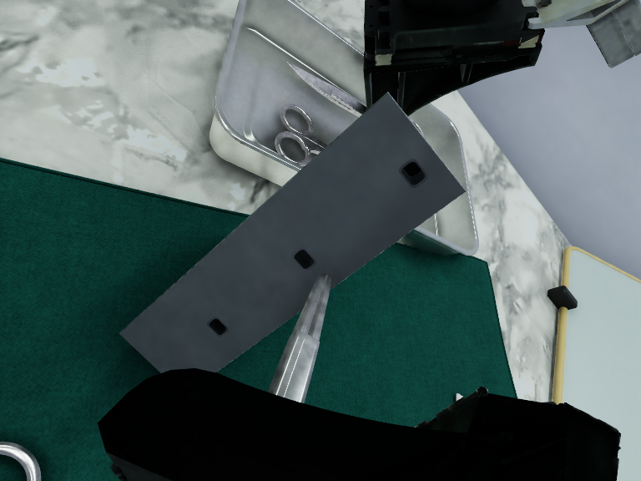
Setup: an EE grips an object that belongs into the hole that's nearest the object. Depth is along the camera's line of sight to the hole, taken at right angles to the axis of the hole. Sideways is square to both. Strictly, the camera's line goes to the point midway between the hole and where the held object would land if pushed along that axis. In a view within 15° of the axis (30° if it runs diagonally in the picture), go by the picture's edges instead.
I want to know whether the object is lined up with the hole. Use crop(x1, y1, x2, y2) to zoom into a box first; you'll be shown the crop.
crop(240, 190, 410, 360)
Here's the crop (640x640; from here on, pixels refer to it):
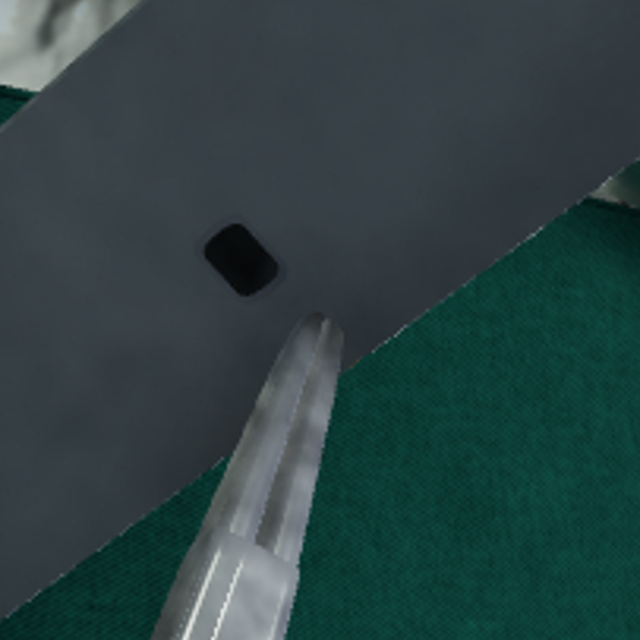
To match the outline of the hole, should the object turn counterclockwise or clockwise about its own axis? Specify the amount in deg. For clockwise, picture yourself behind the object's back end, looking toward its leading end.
clockwise, 16 degrees
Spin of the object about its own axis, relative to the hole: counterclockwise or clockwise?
counterclockwise
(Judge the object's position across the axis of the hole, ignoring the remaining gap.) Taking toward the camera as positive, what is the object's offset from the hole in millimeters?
6 mm
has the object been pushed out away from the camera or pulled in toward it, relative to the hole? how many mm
pulled in toward the camera, 6 mm
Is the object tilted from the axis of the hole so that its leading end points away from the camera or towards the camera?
towards
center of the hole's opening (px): [240, 260]
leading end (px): [322, 321]
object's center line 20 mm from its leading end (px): [241, 564]
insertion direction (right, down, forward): [0.16, -0.34, 0.92]
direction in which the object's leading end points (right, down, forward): [0.25, -0.65, 0.71]
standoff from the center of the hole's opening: 16 mm
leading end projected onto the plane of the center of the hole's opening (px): [353, 235]
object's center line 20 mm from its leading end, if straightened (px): [268, 472]
